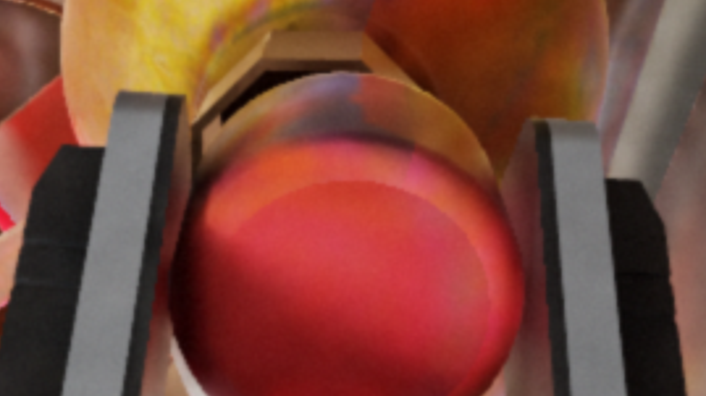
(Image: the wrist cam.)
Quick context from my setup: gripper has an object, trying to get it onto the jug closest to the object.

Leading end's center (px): (344, 216)
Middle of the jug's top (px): (311, 175)
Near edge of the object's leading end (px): (366, 69)
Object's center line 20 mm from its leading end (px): (349, 302)
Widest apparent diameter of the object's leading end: 310 px
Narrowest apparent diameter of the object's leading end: 281 px
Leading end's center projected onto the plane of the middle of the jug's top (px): (345, 204)
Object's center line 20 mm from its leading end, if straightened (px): (337, 287)

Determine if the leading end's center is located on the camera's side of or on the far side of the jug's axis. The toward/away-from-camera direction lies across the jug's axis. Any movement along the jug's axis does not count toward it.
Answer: Far side

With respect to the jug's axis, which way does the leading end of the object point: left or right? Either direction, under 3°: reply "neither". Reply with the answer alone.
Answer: Left

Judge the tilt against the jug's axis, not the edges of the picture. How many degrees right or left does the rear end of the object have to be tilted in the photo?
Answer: 4° left.

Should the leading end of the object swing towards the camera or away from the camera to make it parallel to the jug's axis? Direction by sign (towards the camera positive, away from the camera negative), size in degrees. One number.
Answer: -4

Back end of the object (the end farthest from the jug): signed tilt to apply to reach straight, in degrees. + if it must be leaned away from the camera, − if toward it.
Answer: -4°

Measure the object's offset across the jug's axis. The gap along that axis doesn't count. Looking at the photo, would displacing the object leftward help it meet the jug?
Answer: Yes

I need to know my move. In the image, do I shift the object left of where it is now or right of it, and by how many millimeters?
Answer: Left of it, 4 mm
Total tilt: 6°
